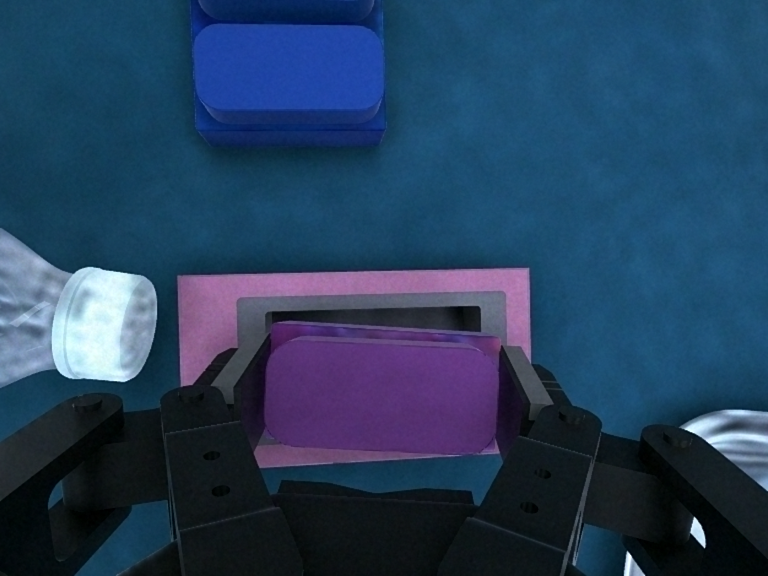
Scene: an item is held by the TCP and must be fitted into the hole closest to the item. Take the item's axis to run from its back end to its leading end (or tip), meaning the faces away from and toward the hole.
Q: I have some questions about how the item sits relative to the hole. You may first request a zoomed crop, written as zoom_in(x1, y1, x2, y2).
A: zoom_in(140, 126, 590, 576)
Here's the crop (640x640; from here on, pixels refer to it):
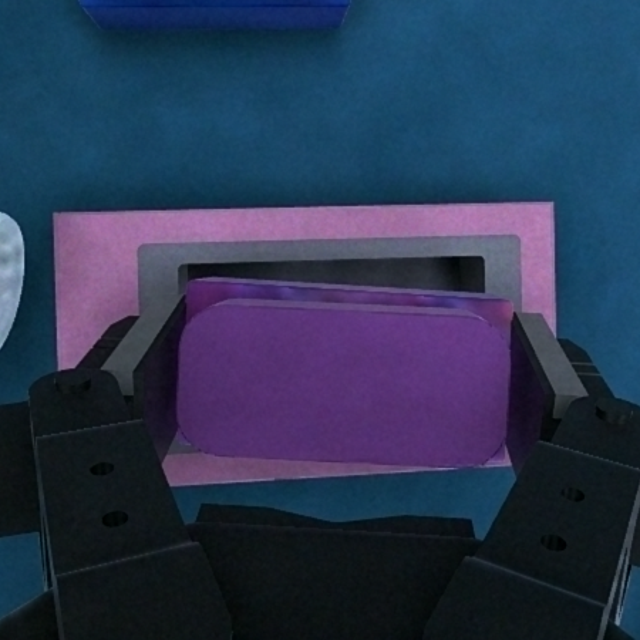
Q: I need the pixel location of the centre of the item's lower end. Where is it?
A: (347, 356)
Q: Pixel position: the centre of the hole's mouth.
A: (336, 342)
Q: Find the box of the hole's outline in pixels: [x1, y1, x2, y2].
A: [177, 254, 487, 432]
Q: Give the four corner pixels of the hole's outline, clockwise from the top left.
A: (177, 263), (484, 254), (487, 416), (182, 432)
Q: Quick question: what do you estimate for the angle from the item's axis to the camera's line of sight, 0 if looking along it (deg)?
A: 8
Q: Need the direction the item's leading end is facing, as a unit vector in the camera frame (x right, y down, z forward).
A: [0.00, 0.02, 1.00]
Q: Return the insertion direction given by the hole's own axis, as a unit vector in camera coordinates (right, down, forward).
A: [-0.11, -0.02, 0.99]
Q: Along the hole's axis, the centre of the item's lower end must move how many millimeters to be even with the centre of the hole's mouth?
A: Can't tell exactly when looking along the axis: about 0 to 8 mm. A look from the side would settle it.
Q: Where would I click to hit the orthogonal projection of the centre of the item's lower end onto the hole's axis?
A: (338, 346)
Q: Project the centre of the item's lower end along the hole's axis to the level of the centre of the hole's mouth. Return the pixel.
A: (345, 352)
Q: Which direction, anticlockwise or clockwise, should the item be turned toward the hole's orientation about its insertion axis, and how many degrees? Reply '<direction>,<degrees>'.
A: anticlockwise,5
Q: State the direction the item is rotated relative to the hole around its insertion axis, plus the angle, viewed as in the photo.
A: clockwise, 5°
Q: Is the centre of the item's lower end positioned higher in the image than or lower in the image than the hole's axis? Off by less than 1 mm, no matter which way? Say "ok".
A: Lower
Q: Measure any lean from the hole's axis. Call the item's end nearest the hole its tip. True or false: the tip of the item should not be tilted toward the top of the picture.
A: False
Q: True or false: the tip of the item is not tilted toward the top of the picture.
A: True
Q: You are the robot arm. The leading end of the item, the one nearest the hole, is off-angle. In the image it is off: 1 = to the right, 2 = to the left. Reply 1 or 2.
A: 1
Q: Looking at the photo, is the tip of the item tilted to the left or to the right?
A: To the right.
